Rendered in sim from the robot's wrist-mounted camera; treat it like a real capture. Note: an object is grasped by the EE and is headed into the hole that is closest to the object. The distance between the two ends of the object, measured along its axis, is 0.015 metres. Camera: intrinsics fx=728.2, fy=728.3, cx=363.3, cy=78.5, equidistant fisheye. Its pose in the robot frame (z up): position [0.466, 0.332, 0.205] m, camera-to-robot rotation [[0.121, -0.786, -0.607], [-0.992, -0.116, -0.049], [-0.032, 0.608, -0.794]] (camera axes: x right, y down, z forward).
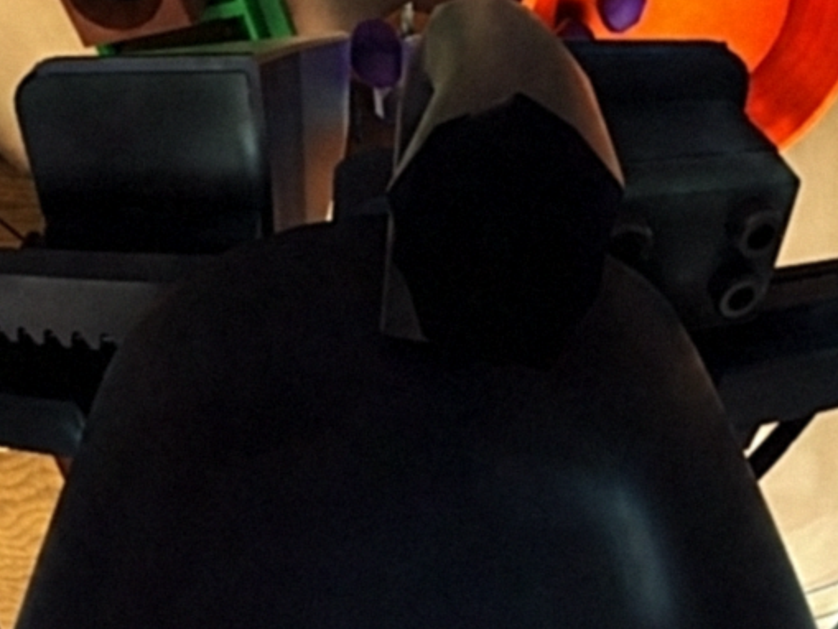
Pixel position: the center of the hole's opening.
x=410, y=90

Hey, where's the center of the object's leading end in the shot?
x=387, y=79

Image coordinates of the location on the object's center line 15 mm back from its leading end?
x=367, y=28

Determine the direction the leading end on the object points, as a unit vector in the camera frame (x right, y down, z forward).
[0.28, 0.69, 0.67]

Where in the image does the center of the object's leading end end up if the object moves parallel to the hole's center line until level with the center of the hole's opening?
x=389, y=85

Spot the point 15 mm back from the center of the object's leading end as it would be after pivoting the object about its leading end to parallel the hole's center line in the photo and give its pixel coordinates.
x=371, y=43

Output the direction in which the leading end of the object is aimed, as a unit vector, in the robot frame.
[-0.91, -0.39, -0.13]

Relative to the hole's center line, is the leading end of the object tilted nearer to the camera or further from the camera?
nearer

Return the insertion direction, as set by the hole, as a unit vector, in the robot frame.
[-0.86, -0.33, -0.39]

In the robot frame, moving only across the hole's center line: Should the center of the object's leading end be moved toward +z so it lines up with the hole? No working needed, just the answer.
yes

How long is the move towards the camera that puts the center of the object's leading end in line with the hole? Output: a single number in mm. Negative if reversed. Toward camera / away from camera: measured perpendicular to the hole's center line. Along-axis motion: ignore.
3.3

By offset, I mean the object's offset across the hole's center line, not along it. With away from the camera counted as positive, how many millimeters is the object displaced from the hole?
3.3 mm

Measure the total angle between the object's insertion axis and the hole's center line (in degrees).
16.0°
